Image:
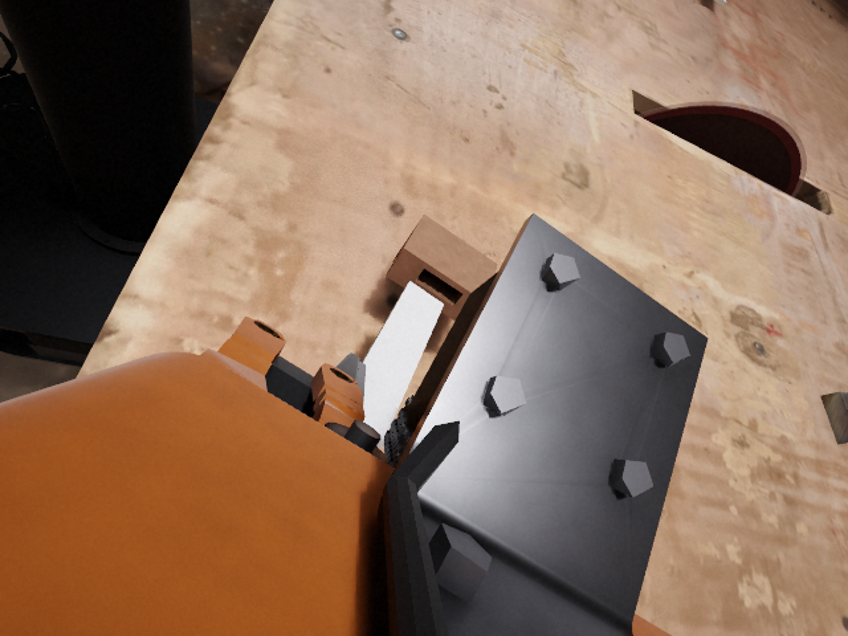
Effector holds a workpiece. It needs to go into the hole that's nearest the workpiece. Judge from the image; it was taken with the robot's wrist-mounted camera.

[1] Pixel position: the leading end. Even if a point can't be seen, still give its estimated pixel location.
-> (424, 296)
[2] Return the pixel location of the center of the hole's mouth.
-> (439, 287)
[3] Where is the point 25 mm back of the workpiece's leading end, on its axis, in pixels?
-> (409, 325)
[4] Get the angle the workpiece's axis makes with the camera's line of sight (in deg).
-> 38
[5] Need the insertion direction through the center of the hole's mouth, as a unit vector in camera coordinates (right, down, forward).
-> [0.23, -0.56, 0.80]
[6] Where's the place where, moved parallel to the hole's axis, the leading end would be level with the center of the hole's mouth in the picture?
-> (430, 281)
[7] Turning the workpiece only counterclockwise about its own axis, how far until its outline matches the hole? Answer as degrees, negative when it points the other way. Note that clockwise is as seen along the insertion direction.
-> 1
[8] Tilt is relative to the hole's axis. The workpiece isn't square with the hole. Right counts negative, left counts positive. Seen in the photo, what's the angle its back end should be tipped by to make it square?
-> -2°
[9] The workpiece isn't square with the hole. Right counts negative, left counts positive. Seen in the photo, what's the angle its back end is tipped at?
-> 2°
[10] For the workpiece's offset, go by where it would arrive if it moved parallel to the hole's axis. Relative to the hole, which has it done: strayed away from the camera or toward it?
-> toward
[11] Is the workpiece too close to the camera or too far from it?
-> Too close
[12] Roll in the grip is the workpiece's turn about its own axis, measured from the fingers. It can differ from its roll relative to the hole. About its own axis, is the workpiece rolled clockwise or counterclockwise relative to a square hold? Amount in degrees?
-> 0 degrees
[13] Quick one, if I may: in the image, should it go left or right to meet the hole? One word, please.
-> right
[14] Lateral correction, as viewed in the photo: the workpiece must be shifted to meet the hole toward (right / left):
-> Right
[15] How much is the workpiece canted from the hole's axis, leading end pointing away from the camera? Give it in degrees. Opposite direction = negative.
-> -3
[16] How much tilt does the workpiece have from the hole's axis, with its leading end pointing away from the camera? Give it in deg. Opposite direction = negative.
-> -3
